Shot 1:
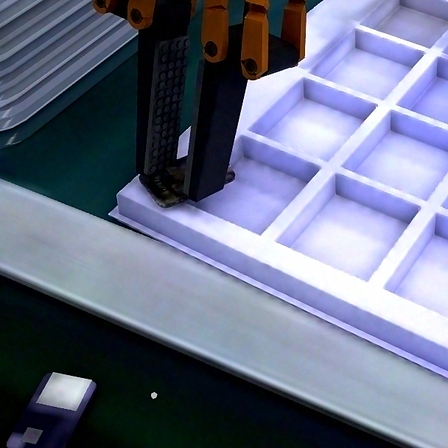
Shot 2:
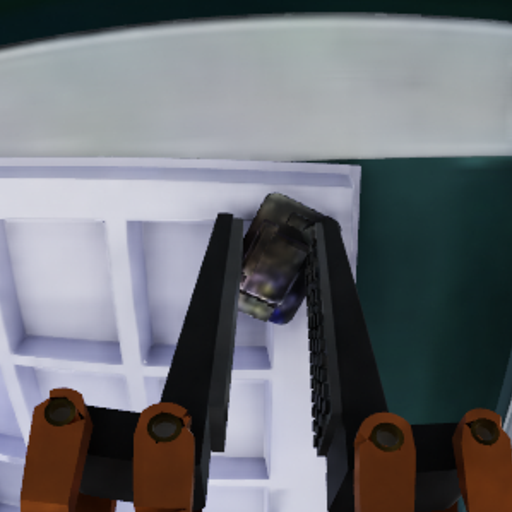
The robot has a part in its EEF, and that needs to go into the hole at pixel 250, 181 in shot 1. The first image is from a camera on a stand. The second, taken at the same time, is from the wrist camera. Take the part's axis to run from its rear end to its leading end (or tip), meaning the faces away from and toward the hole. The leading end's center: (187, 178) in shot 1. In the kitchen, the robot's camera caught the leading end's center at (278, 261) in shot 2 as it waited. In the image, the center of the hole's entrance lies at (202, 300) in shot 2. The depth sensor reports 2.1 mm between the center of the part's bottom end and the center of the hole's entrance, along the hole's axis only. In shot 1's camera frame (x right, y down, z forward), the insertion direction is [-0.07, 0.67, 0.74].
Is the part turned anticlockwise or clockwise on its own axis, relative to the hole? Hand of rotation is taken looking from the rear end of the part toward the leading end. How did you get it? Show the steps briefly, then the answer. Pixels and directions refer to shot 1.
Across its leading end, its midline runs from (148, 193) to (224, 163)
Matched to the hole, that would run from (161, 203) to (212, 154)
So it's rolled about 26° clockwise
Final answer: clockwise

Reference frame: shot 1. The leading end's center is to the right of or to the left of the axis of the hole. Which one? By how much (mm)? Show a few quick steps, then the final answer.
Leading end at (187, 178), hole at (250, 181)
Gap along the axis ≈ 2.1 mm
Pushed straight in, it lands at (188, 181)
Its miss has a component of 61.8 px to the left
Scale that way ≈ 2.14 px/mm
Offset = 61.8 / 2.14 = 28.9 mm
Final answer: left, 28.9 mm
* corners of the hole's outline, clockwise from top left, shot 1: (173, 197), (241, 134), (322, 166), (260, 235)
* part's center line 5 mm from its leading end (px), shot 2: (279, 267)
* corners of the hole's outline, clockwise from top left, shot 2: (125, 219), (275, 220), (272, 369), (141, 365)
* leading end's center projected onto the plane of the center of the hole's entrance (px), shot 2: (278, 258)

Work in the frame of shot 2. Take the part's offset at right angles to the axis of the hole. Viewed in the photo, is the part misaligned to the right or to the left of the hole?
Right

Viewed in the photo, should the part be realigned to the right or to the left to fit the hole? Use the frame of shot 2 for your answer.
Left
